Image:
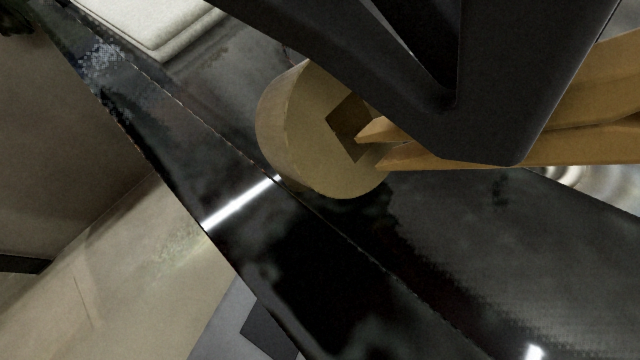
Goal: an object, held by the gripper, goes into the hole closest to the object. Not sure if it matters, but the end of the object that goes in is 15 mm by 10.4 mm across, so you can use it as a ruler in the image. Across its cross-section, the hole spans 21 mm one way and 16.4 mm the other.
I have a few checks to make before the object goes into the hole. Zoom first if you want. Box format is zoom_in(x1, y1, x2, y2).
zoom_in(250, 60, 430, 240)
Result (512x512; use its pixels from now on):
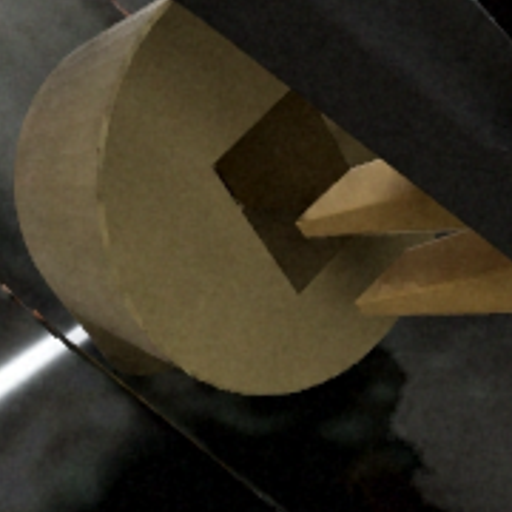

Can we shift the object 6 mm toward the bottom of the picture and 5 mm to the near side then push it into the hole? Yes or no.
No. That move goes the wrong way. Swing the object's rear end 10° toward the bottom of the picture and 9° to the far side, pivoting on its leading end. Twist it 3° counterclockwise, as seen from its rear end. Shift the object 6 mm toward the top of the picture and 5 mm to the near side. Then push it straight in.

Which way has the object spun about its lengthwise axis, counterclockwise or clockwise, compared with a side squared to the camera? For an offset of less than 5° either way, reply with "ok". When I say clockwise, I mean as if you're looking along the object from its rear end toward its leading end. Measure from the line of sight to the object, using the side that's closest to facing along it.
counterclockwise

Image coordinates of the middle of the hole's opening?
[299, 191]

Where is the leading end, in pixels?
[357, 243]

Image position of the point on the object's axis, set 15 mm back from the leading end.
[442, 227]

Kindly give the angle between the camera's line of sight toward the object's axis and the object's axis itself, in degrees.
35°

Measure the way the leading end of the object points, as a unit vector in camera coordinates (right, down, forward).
[-0.34, -0.04, 0.94]

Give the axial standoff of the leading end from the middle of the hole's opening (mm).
6 mm

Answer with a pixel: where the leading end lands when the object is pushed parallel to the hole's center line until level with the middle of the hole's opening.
[326, 240]

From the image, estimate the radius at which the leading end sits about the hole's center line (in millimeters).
8 mm
